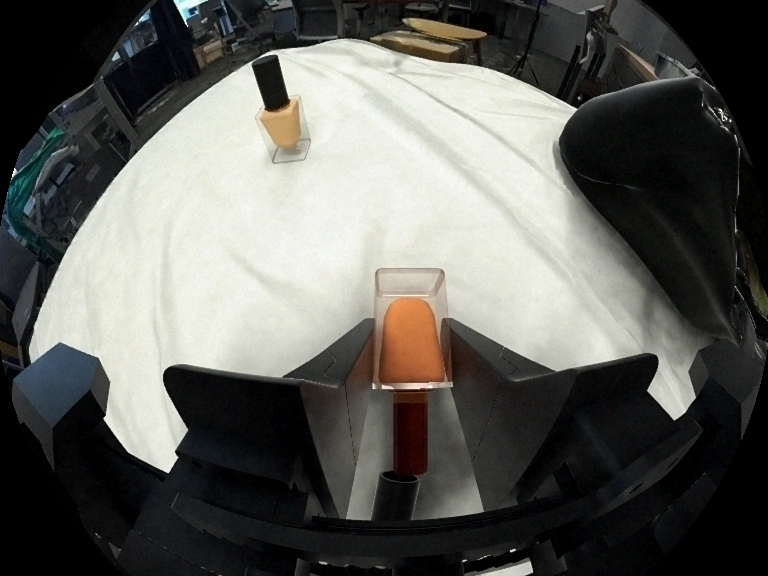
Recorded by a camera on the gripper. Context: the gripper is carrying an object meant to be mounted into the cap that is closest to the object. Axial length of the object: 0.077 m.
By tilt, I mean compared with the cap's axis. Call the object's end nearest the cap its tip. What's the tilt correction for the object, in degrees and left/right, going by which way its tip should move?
9° left

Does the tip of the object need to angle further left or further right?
Further left

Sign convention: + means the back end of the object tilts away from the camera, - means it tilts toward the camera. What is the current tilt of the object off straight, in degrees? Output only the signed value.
-2

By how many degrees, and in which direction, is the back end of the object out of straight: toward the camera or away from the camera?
2°, toward the camera

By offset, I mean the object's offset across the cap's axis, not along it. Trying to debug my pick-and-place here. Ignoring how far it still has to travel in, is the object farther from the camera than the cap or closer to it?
Closer

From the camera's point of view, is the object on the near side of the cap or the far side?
The near side.

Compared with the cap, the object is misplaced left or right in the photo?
Right

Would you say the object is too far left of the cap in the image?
No
